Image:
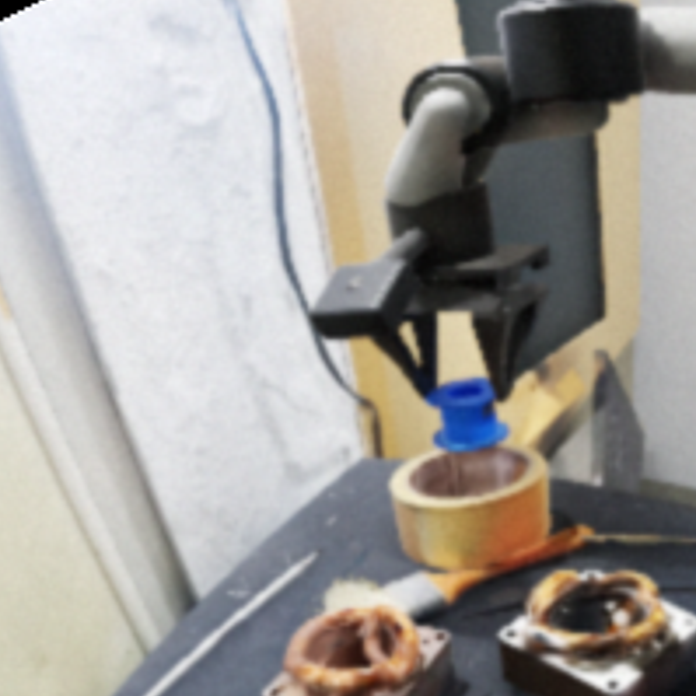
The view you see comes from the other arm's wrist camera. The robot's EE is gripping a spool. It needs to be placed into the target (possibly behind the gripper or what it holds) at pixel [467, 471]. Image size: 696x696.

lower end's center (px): [471, 435]
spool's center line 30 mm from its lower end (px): [465, 396]
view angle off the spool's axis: 65°
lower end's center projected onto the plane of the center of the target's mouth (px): [475, 469]
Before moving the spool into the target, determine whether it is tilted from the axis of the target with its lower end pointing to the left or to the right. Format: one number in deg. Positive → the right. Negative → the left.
1
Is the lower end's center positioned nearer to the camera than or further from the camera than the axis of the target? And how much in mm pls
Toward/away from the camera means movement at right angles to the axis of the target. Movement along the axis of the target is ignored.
Hard to tell from this view: probably between 8.0 mm nearer and 16.0 mm further. A closer look or another angle would help.
